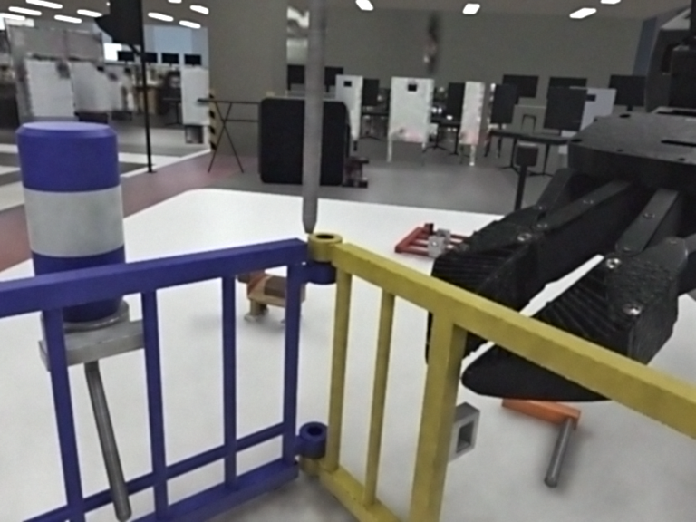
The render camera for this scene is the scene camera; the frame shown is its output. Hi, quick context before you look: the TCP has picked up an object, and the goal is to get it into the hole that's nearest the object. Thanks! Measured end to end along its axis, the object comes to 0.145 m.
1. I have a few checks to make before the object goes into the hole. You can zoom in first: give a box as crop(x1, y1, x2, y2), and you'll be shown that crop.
crop(250, 150, 360, 260)
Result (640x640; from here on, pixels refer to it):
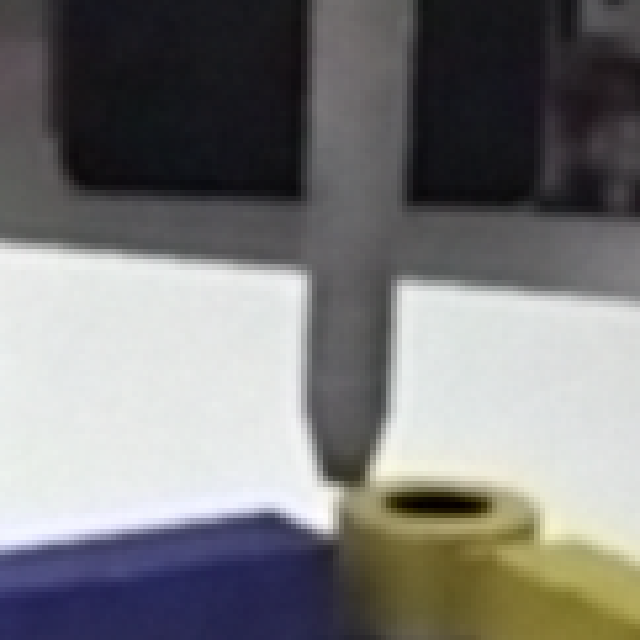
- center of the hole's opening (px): (437, 503)
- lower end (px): (343, 479)
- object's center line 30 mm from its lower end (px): (361, 32)
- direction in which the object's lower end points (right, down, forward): [-0.07, 0.90, 0.42]
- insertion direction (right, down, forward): [-0.06, 0.95, 0.32]
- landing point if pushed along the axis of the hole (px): (342, 507)
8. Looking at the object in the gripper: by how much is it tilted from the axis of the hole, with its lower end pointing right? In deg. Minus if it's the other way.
0
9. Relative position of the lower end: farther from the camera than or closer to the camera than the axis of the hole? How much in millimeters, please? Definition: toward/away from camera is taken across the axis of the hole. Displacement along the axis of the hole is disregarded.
closer, 2 mm
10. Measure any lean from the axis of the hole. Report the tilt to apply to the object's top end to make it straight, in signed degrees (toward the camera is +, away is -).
-6°
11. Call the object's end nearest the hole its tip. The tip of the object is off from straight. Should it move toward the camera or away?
toward
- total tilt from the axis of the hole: 6°
